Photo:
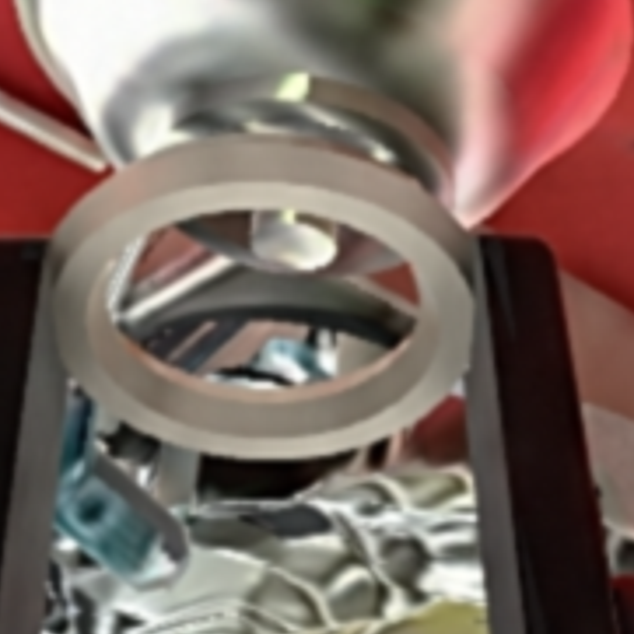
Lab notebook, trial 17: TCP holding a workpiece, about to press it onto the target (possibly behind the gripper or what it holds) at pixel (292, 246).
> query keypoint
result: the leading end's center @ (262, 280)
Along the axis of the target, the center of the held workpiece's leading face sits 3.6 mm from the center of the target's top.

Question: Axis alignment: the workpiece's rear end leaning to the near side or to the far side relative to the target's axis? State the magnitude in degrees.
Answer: near side, 9 degrees

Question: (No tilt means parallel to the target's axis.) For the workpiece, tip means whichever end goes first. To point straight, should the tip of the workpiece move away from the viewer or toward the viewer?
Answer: toward

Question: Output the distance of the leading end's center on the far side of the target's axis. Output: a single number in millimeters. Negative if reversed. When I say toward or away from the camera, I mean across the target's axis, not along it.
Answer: 0

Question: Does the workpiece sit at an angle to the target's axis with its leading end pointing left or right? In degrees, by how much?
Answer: left, 5 degrees

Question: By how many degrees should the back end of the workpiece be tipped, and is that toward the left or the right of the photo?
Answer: 5°, toward the left.

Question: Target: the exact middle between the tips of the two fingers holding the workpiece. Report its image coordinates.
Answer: (262, 280)

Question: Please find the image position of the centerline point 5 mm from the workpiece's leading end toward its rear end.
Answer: (262, 325)

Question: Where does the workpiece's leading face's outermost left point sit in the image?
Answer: (48, 265)

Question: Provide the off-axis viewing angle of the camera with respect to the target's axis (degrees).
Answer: 59 degrees

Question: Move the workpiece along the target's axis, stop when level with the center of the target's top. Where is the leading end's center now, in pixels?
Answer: (266, 245)

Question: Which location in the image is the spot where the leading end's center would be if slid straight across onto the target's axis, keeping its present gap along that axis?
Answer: (289, 281)
